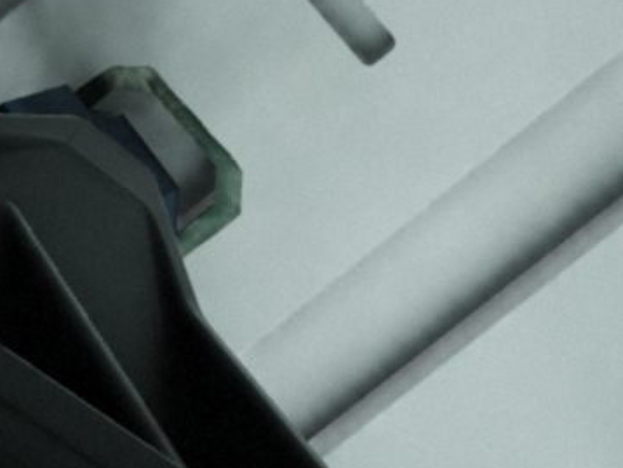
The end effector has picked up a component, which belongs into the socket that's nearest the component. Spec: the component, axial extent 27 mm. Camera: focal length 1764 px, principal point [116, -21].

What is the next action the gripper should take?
Tilt the component's tail end 16 degrees to the right and 2 degrees toward the bottom of the picture, pivoting on its leading end. Shift the component 2.9 mm to the right and 1.3 mm toward the top of the picture. Then push it straight in.
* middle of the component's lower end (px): [125, 173]
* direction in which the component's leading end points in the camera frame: [0.40, -0.07, 0.91]
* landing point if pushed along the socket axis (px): [129, 165]
